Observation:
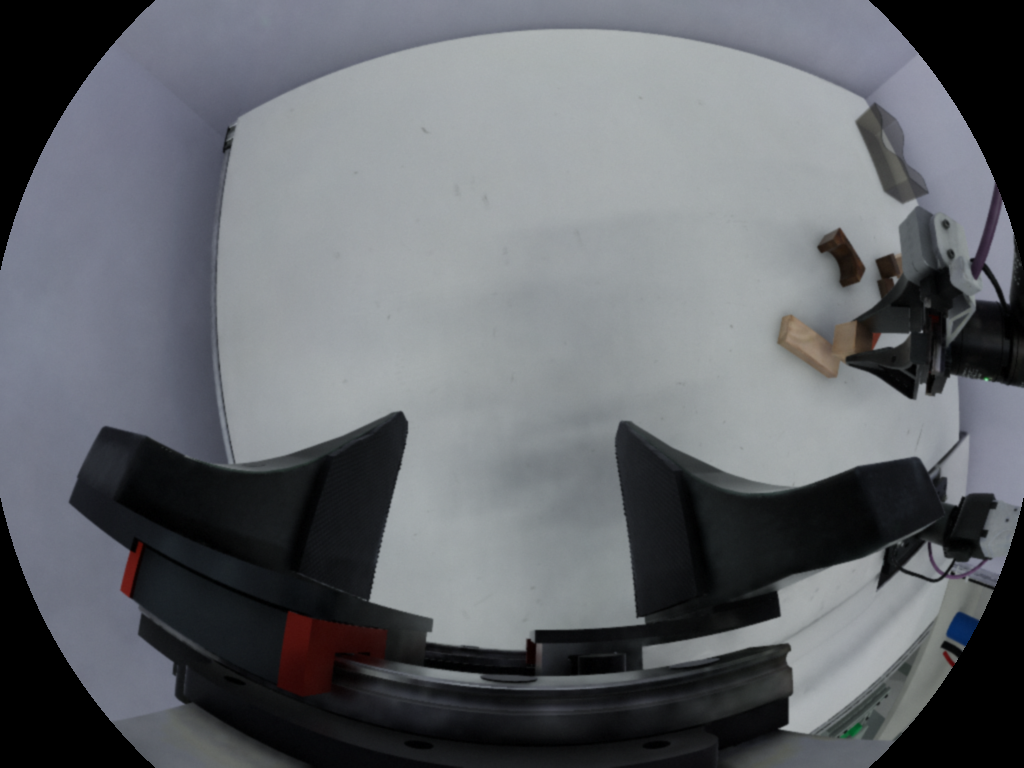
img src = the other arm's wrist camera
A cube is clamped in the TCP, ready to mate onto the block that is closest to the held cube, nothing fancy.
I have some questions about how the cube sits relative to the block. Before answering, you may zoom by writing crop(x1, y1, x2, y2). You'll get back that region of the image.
crop(740, 270, 880, 410)
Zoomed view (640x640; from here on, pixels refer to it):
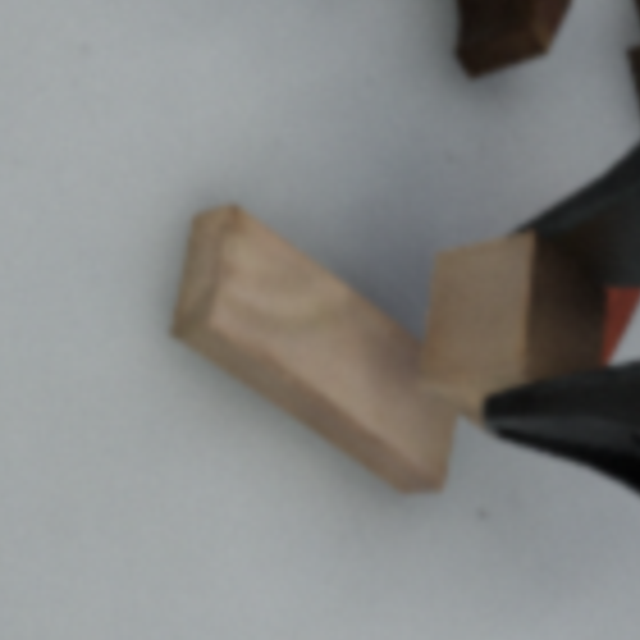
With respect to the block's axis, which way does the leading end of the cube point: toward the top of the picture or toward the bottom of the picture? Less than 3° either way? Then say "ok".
ok
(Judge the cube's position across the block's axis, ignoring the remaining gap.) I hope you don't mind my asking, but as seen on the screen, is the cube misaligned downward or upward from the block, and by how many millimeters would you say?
Downward, 3 mm
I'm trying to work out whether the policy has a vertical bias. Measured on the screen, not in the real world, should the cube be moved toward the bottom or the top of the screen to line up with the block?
Top
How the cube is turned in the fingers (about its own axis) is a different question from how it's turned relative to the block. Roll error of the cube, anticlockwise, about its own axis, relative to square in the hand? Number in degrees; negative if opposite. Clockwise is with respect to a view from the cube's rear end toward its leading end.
-2
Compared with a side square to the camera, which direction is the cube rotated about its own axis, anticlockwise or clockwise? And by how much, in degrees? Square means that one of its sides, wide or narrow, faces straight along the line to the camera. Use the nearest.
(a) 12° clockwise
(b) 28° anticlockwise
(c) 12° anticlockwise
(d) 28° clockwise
d
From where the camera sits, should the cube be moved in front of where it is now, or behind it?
in front
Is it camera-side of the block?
No.
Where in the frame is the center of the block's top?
(348, 352)
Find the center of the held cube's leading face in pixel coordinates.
(464, 346)
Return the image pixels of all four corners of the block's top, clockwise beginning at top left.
(233, 199), (465, 374), (445, 493), (210, 327)
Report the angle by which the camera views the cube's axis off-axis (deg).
52°
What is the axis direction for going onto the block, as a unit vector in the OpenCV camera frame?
[0.00, 0.03, 1.00]
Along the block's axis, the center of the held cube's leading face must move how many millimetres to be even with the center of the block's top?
33 mm
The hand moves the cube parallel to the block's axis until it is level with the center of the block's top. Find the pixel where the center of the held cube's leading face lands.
(361, 362)
